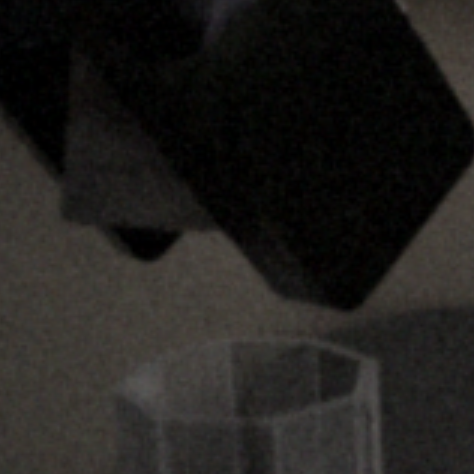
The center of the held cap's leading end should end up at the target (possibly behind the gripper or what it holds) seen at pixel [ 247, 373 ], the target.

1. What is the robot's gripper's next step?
Tilt the held cap's tail end 5° left and 4° closer to the camera, pivoting on its lower end. Shift the held cap 2.4 mm right and 5.8 mm closer to the camera. Then push it straight on.
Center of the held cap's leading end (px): [213, 222]
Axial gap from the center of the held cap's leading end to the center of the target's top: 14.5 mm
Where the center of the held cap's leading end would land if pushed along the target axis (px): [223, 356]
